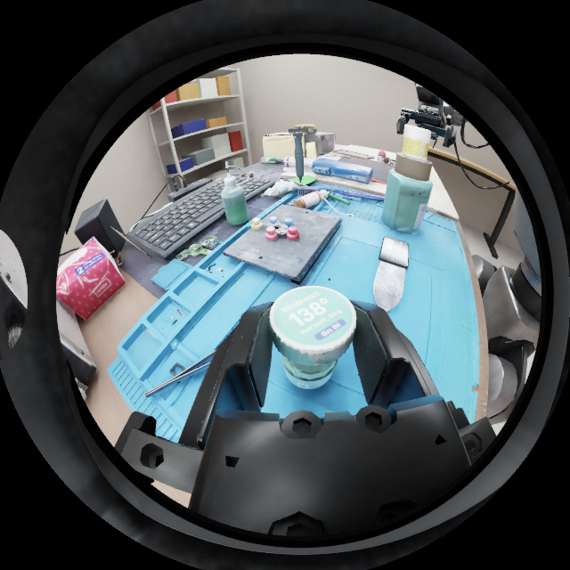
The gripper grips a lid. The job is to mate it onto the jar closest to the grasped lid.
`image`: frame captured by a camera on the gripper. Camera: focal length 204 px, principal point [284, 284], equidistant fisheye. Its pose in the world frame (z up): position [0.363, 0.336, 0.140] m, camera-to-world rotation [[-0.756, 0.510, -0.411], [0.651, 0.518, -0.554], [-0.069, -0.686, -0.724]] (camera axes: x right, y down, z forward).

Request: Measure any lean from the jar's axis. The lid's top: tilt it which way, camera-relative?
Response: Toward the camera.
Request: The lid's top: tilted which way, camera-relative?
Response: Away from the camera.
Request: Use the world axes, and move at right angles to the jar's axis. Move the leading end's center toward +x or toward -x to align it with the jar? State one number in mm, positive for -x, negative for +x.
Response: 1.8
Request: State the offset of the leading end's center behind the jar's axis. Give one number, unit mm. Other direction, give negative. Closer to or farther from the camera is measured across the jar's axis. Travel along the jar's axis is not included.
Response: -2.5
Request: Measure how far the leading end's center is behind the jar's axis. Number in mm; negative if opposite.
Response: -2.5
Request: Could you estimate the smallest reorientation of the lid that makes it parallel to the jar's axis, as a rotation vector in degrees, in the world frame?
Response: [-6, 6, 0]
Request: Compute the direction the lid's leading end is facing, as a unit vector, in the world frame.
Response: [0.10, 0.10, -0.99]
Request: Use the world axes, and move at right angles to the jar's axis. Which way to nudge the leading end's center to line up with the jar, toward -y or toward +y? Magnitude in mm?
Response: -y, 1.8 mm
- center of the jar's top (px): [310, 348]
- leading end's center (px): [312, 330]
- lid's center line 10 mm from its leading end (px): [313, 316]
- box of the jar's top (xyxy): [282, 324, 337, 374]
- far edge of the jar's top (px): [312, 324]
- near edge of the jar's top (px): [308, 374]
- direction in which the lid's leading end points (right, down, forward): [0.06, 0.78, 0.62]
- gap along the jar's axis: 24.1 mm
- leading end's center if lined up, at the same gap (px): [312, 326]
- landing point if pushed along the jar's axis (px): [310, 352]
